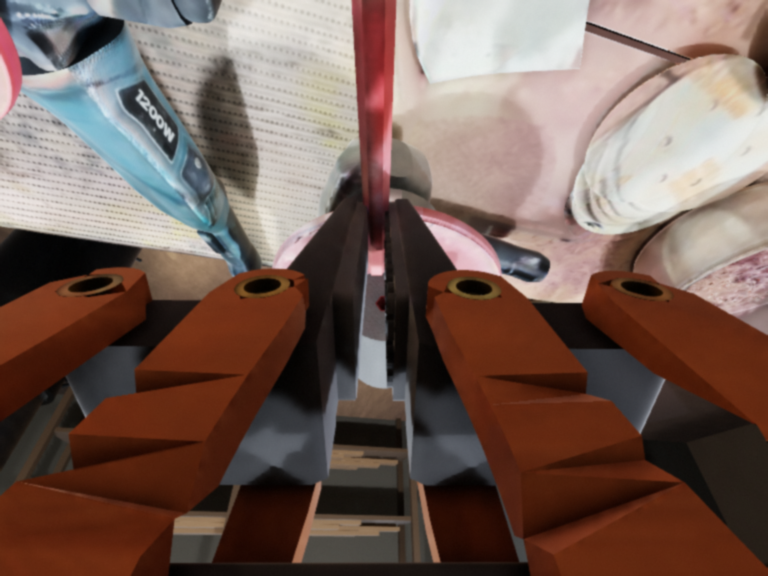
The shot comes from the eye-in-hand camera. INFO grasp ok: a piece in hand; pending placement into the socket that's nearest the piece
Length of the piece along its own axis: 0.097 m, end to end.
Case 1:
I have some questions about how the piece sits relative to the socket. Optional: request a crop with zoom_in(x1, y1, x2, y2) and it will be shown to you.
zoom_in(300, 170, 490, 360)
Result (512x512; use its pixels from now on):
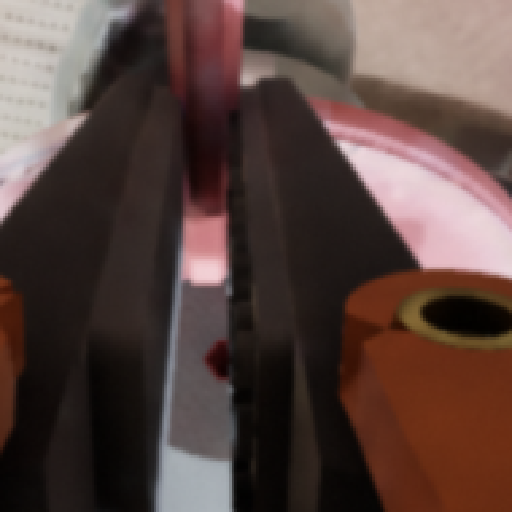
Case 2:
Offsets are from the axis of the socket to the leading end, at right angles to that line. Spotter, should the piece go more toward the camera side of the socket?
No
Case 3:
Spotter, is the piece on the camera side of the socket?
Yes
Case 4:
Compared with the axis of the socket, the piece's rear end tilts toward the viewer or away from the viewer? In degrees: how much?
toward, 9°
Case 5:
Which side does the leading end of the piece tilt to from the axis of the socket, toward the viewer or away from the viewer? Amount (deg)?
away, 9°
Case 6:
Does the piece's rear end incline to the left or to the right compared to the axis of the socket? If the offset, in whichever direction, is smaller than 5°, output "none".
none
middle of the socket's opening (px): (231, 359)
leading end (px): (206, 263)
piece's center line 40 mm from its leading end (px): (204, 56)
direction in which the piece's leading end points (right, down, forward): [-0.01, 0.48, 0.88]
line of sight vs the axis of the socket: 35°
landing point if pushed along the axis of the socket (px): (206, 395)
